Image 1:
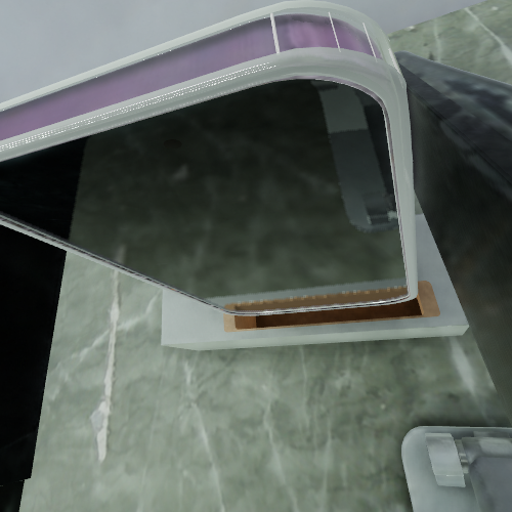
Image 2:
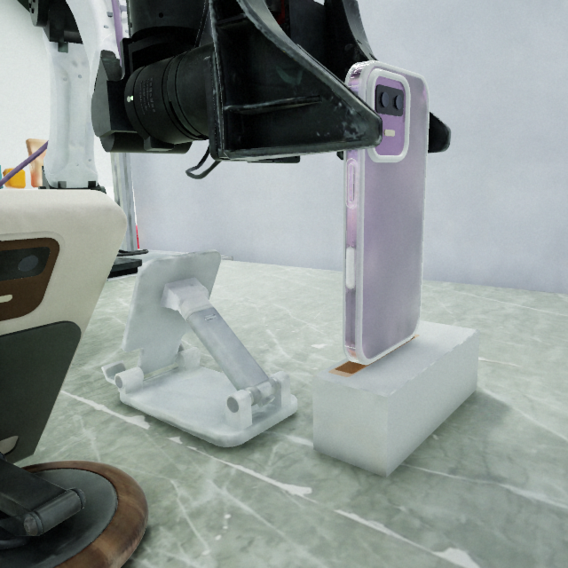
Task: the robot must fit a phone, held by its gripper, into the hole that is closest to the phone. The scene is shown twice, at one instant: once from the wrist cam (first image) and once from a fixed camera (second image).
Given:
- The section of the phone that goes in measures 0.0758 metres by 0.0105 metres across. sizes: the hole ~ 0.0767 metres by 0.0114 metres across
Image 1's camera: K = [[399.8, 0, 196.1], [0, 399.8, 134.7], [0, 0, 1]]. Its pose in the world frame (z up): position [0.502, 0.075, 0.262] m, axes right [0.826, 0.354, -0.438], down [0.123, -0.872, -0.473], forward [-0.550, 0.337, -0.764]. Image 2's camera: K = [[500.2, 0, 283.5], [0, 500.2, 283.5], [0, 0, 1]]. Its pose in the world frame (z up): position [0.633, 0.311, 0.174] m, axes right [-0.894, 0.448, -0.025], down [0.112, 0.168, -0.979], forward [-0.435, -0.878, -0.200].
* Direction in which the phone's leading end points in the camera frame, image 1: [0.43, 0.49, 0.76]
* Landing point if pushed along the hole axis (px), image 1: (317, 298)
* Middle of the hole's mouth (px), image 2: (378, 351)
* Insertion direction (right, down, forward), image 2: [0.02, 0.98, 0.20]

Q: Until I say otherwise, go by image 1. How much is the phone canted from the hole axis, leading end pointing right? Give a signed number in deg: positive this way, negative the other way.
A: -0.7
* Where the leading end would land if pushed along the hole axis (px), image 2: (384, 352)
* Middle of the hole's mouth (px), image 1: (319, 308)

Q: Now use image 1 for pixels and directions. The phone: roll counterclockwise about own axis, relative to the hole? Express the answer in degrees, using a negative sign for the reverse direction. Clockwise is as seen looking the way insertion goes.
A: -0.1
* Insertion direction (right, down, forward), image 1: [0.44, 0.47, 0.76]
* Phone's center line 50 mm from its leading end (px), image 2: (386, 264)
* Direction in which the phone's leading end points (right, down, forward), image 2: [0.02, 0.98, 0.22]
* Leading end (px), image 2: (384, 349)

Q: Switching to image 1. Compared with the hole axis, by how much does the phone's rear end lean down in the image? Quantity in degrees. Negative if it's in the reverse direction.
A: -0.9

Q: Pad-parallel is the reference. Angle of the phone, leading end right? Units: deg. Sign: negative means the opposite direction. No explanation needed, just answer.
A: -0.4
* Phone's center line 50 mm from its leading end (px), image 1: (286, 270)

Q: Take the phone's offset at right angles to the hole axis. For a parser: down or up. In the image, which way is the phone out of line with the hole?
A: up

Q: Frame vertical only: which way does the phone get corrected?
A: Toward the bottom
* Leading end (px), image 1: (316, 297)
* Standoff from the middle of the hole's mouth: 2 mm
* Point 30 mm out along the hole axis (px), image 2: (379, 301)
